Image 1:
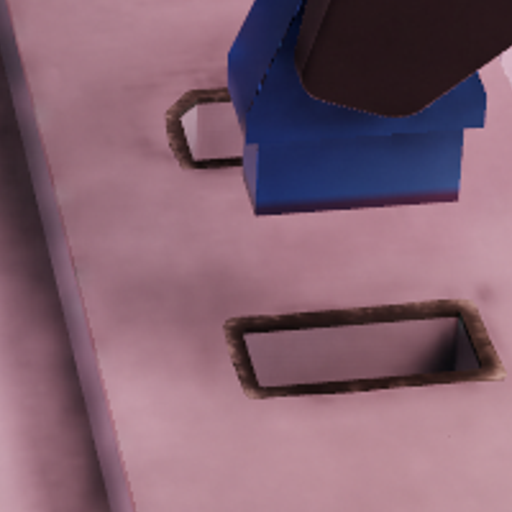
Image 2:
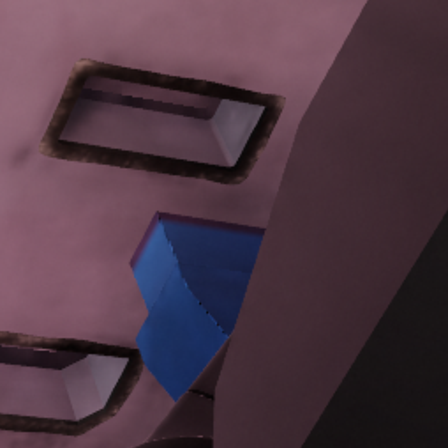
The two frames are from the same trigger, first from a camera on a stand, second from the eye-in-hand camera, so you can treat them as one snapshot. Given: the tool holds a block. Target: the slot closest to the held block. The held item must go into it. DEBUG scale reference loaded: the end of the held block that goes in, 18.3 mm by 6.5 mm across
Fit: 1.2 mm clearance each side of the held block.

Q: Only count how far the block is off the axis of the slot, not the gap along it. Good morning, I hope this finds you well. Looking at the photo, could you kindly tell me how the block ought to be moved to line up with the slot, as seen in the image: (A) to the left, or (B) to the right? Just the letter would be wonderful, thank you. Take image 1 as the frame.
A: B
